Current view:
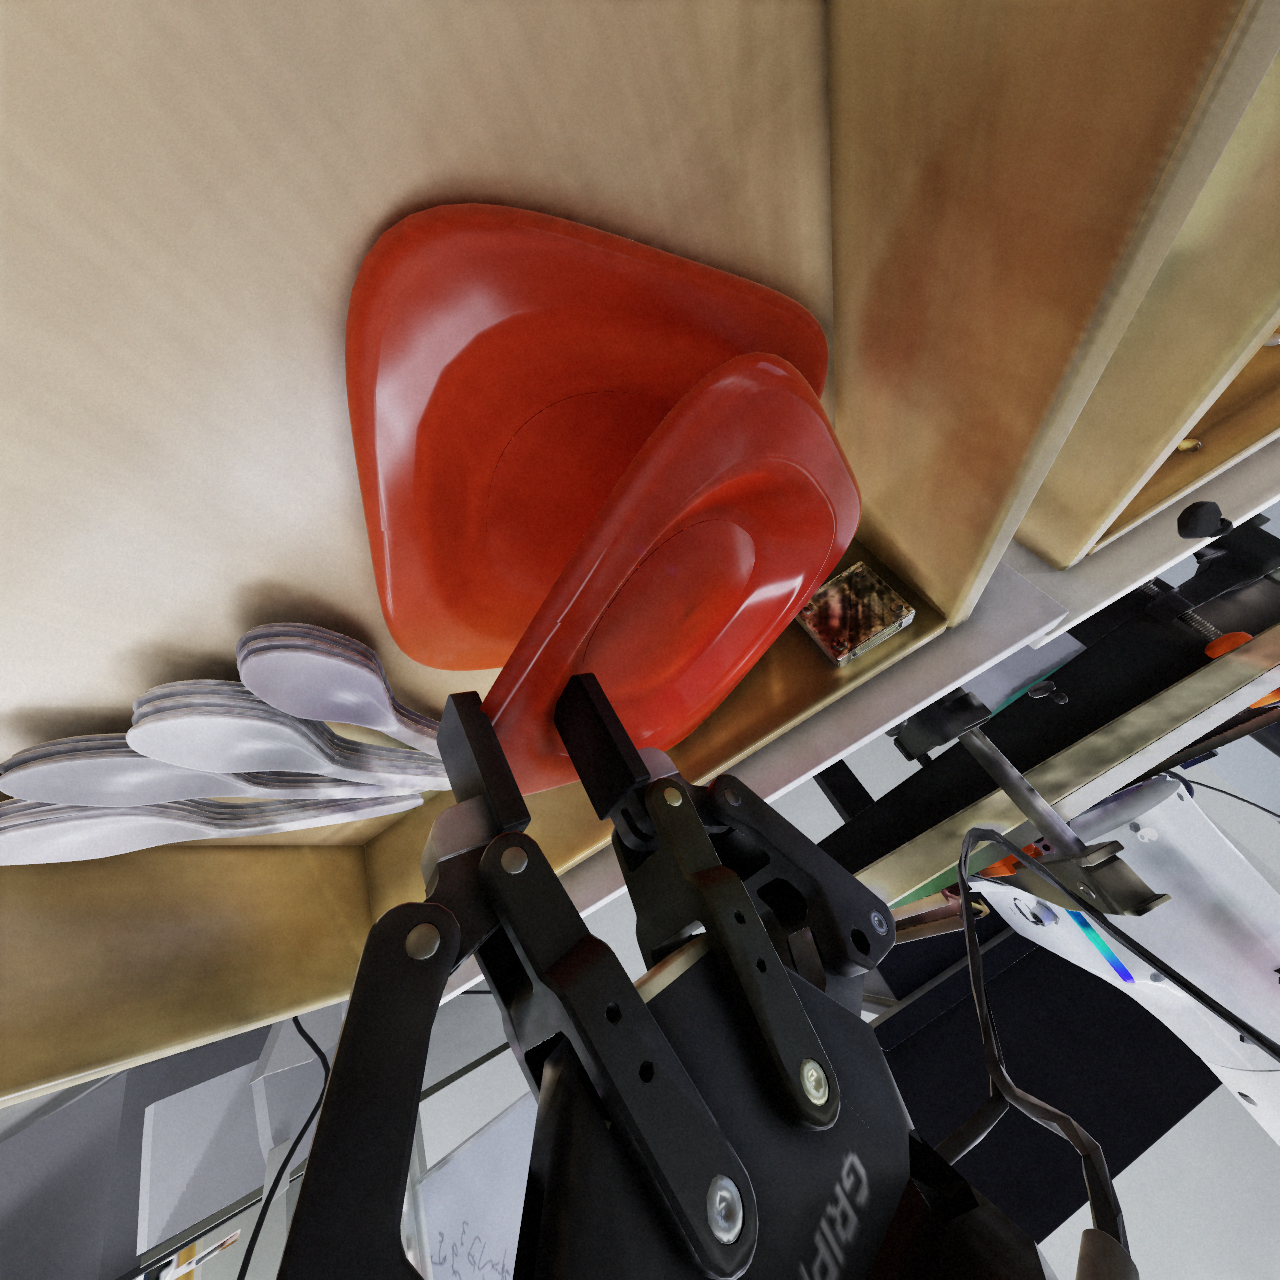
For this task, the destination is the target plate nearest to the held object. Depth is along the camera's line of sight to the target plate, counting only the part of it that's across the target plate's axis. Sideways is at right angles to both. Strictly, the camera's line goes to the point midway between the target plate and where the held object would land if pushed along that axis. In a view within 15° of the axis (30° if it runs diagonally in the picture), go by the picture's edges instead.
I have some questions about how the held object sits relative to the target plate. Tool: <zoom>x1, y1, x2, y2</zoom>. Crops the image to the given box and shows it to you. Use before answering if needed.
<zoom>360, 120, 1080, 840</zoom>
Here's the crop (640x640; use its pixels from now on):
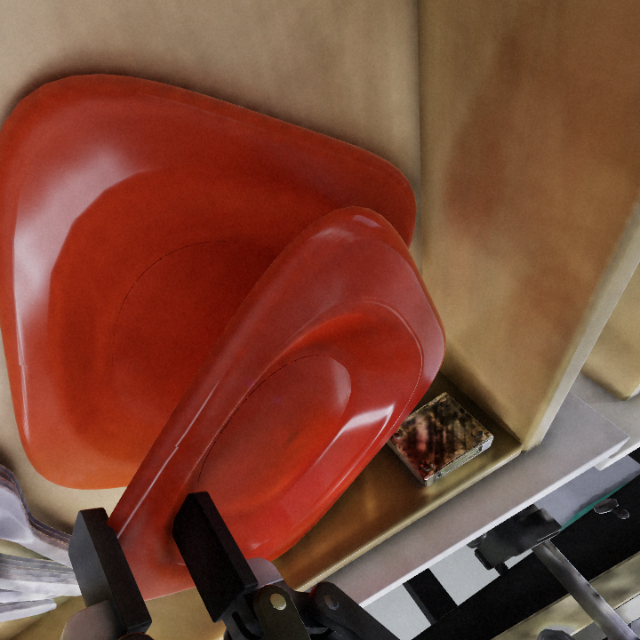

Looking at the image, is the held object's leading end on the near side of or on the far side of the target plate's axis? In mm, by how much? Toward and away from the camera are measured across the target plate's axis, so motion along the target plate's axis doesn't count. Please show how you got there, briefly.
Leading end at [279, 439], target plate at [223, 360]
Gap along the axis ≈ 34.6 mm
Pushed straight in, it lands at [244, 387]
Its miss has a component of 33.8 px to the far side
Scale that way ≈ 1.58 px/mm
Offset = 33.8 / 1.58 = 21.4 mm
So: 21.4 mm to the far side

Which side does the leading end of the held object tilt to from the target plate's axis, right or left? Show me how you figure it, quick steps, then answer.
Leading end at [279, 439]
10 mm back along its center line: [294, 454]
If it were straight, that would be at [290, 456]
The difference has a component of 4.8 px right
At about 2.46 px/mm, that's 4.8 / 2.46 = 2.0 mm
Its tail end leans asin(2.0 / 10) = 12° that way, so its leading end points left
So: Left

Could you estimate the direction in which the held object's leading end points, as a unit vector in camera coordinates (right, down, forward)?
[-0.61, -0.64, 0.46]

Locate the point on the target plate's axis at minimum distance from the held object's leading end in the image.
[259, 415]
